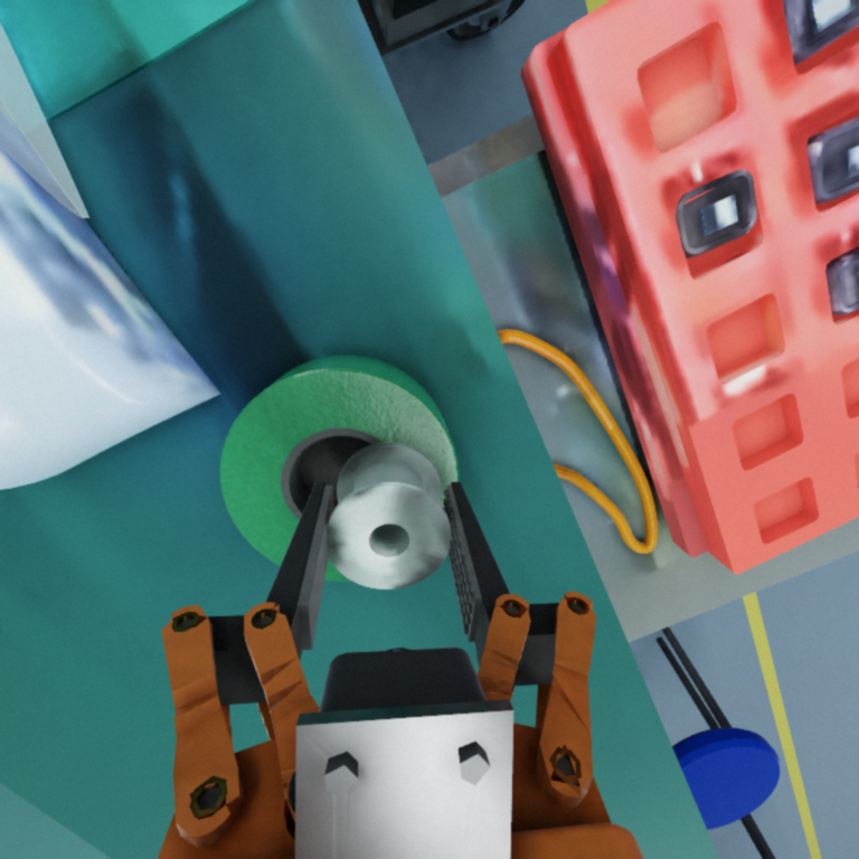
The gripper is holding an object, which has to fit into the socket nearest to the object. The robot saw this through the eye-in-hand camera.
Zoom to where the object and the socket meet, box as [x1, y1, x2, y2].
[210, 290, 570, 650]
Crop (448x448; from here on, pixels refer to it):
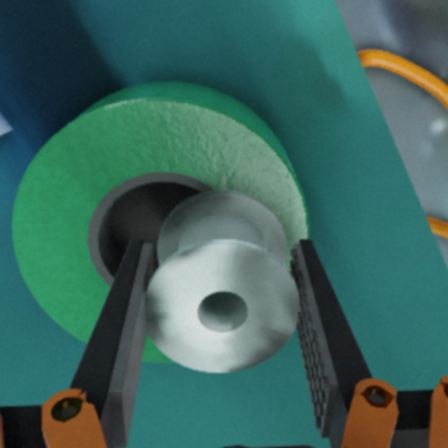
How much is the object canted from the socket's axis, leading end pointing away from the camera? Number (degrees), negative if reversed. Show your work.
If it were straight, the object would be seen about 27° from end-on
It's seen about 31° from end-on
Its tail end leans 31 - 27 = 4° further from the camera, so its leading end points nearer to the camera
Answer: -4
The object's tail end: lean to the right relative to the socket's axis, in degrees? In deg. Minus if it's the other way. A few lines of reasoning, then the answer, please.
Leading end at x=222, y=247
30 mm back along its center line: x=222, y=293
If it were straight, that would be at x=222, y=289
The difference has a component of 0.6 px to the right
At about 2.99 px/mm, that's 0.6 / 2.99 = 0.2 mm
Its tail end leans asin(0.2 / 30) = 0° that way
Answer: 0
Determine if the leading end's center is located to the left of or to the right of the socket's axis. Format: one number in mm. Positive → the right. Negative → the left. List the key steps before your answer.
Leading end at x=222, y=247, socket at x=165, y=243
Gap along the axis ≈ 3.0 mm
Pushed straight in, it lands at x=222, y=244
Its miss has a component of 57.0 px to the right
Scale that way ≈ 2.56 px/mm
Offset = 57.0 / 2.56 = 22.3 mm
Answer: 22.3
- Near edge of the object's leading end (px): x=231, y=189
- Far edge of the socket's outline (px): x=160, y=299
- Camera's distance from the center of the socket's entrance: 20.1 cm
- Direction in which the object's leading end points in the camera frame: [-0.09, -0.38, 0.92]
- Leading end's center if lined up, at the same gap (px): x=164, y=246
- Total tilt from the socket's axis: 4°
